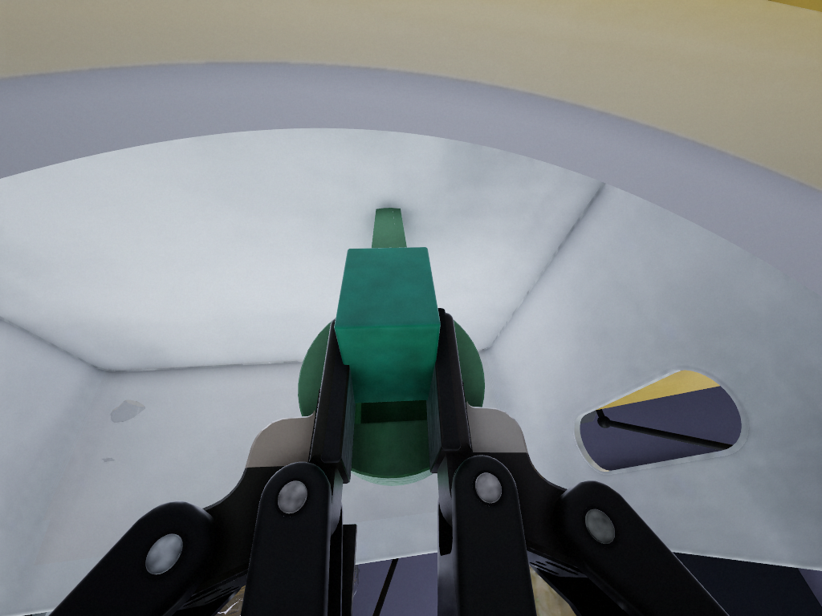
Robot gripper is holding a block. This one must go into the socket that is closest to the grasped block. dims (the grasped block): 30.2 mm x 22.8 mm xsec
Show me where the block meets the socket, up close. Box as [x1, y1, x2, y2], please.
[280, 240, 540, 500]
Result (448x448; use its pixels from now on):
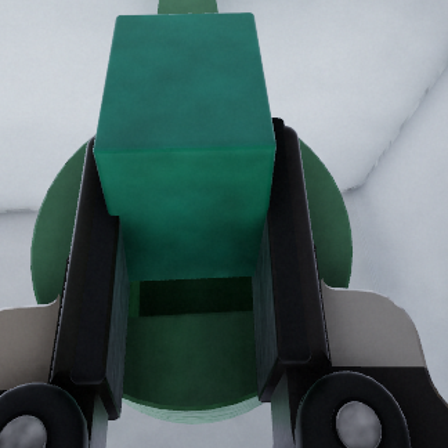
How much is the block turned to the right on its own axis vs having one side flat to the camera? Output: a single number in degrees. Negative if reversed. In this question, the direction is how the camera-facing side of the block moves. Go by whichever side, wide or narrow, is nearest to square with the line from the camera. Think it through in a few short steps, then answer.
Across its leading end, its midline runs from [131, 208] to [253, 203]
Square to the camera, that would run from [131, 210] to [252, 202]
So it's rolled about 2° to the left
Answer: -2
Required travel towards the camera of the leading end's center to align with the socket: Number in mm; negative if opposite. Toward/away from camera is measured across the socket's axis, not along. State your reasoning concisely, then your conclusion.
Leading end at [192, 206], socket at [193, 228]
Gap along the axis ≈ 9.1 mm
Pushed straight in, it lands at [194, 224]
Its miss has a component of 3.8 px further from the camera
Scale that way ≈ 4.7 px/mm
Offset = 3.8 / 4.7 = 0.8 mm
Answer: 0.8
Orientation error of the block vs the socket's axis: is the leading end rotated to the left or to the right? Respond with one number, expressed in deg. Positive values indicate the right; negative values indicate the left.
-1
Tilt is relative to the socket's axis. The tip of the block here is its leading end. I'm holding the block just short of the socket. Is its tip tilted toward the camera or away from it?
Toward the camera.
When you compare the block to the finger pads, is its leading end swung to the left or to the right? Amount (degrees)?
3° right
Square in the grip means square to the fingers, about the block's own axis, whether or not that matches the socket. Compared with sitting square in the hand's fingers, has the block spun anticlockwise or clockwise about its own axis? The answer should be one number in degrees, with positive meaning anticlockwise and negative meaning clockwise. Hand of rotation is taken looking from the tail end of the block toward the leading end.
1
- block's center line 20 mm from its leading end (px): [188, 131]
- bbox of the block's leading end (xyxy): [124, 144, 261, 283]
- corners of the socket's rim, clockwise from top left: [132, 159], [249, 154], [264, 309], [125, 317]
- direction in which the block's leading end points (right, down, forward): [-0.01, 0.72, 0.70]
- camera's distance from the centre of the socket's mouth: 10.7 cm
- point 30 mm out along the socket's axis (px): [186, 154]
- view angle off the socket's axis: 22°
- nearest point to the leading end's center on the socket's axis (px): [191, 210]
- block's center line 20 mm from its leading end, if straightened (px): [188, 152]
